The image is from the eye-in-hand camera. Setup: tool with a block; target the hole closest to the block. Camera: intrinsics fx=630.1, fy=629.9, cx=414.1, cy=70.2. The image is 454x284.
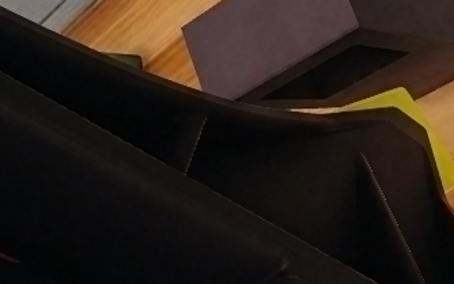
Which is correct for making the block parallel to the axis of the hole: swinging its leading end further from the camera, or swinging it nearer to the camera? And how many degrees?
nearer, 3°
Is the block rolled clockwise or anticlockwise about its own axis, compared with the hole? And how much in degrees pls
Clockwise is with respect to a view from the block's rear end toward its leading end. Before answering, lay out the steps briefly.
Across its leading end, its midline runs from (307, 152) to (371, 93)
Matched to the hole, that would run from (299, 154) to (378, 92)
So it's rolled about 13° anticlockwise
Answer: anticlockwise, 13°
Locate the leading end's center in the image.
(337, 124)
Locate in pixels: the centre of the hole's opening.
(338, 75)
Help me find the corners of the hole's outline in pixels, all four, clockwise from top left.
(257, 100), (354, 44), (411, 52), (325, 99)
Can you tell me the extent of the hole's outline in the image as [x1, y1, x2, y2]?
[257, 44, 411, 100]
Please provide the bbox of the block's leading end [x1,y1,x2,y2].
[267, 84, 404, 166]
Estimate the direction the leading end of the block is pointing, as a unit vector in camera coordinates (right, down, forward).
[-0.54, -0.81, 0.23]
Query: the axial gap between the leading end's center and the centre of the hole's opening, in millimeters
12.2 mm
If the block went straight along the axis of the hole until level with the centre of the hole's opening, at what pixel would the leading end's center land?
(321, 81)
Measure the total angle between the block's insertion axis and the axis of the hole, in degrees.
10°
